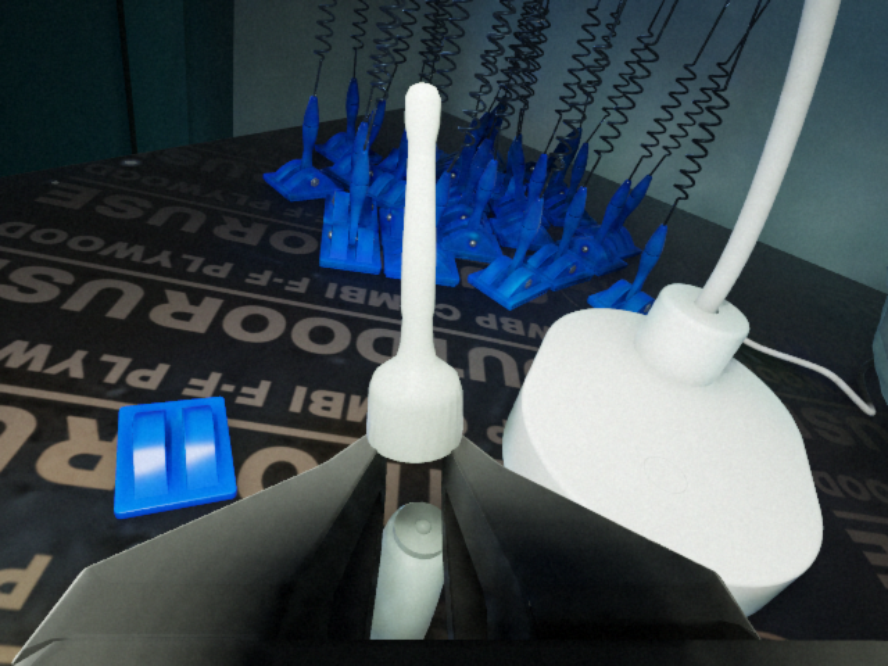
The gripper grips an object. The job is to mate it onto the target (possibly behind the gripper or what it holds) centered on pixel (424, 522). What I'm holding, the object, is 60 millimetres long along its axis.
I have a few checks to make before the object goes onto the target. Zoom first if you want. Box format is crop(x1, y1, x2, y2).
crop(260, 290, 550, 580)
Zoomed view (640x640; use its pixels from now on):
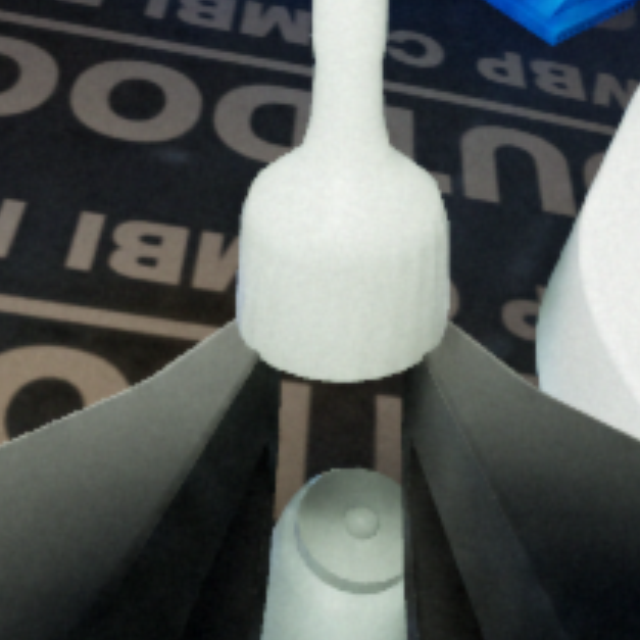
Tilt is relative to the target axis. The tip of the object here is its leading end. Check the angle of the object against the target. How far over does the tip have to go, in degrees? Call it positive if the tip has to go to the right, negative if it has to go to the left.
-13°
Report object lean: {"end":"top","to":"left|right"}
{"end":"top","to":"left"}
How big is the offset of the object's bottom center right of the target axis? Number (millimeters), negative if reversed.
-8
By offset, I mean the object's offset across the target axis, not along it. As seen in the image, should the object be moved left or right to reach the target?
Right
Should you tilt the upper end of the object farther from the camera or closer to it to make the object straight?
closer
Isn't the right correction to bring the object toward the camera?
No
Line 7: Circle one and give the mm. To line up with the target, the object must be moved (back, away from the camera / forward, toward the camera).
Back, away from the camera, 5 mm
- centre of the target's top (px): [364, 514]
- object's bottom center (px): [342, 317]
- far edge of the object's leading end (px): [368, 262]
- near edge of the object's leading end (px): [311, 381]
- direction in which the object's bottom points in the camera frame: [-0.04, 0.91, 0.41]
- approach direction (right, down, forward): [-0.24, 0.78, 0.58]
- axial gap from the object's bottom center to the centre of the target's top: 32 mm
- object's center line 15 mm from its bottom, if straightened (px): [381, 189]
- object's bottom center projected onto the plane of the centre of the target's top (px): [278, 526]
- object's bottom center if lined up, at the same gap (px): [441, 309]
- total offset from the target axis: 9 mm
